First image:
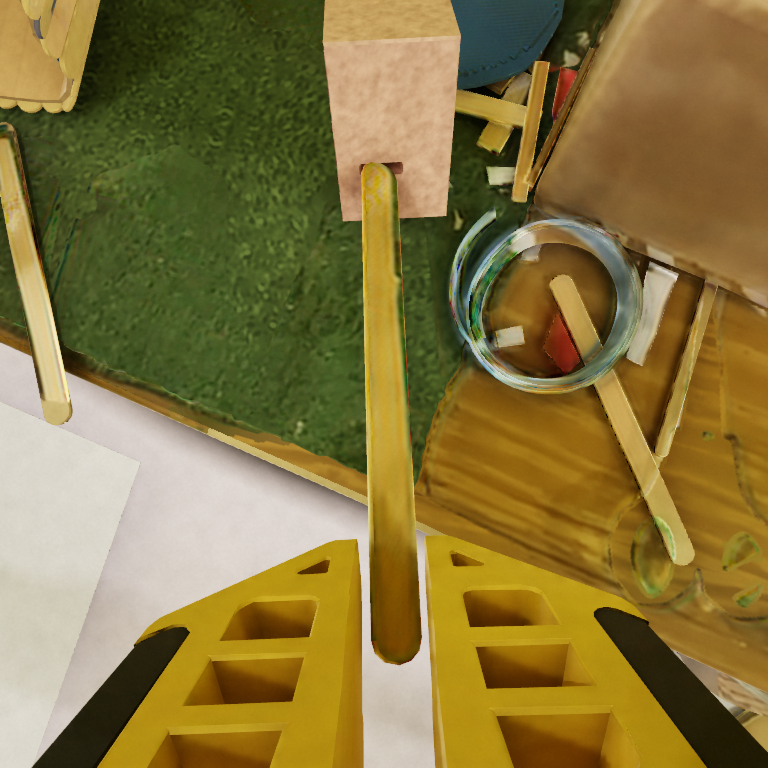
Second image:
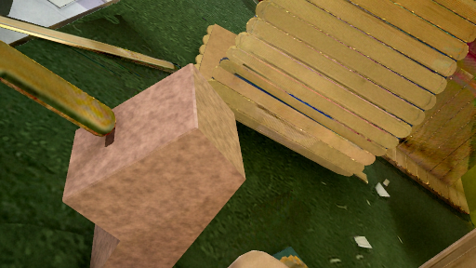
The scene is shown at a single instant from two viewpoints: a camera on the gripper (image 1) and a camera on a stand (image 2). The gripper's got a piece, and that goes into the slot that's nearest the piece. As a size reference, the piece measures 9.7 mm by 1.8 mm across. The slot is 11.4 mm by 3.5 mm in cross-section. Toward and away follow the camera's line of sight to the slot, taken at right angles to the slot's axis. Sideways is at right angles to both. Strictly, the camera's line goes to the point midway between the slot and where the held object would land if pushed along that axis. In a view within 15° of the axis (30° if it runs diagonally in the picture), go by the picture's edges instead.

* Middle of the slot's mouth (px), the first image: (381, 169)
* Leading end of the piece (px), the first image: (379, 164)
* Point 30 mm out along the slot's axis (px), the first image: (386, 245)
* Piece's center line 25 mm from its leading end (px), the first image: (382, 245)
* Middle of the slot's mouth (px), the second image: (110, 132)
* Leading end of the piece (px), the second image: (113, 128)
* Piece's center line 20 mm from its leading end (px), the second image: (53, 92)
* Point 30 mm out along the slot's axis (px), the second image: (32, 63)
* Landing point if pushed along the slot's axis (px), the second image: (114, 128)
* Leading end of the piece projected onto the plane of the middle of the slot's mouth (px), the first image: (379, 163)

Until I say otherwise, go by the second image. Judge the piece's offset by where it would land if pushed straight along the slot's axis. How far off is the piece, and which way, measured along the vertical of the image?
1.6 mm toward the top

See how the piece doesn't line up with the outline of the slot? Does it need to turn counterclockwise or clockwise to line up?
counterclockwise

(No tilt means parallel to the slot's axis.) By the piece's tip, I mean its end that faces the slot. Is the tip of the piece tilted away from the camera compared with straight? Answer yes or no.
no

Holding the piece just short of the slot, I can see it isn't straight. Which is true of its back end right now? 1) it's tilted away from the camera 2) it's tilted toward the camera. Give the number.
1

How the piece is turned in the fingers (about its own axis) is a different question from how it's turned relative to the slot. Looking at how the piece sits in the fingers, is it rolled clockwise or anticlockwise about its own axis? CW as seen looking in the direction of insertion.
Clockwise

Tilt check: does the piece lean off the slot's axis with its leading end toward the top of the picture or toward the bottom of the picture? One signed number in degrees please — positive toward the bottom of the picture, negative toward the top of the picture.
-10.4
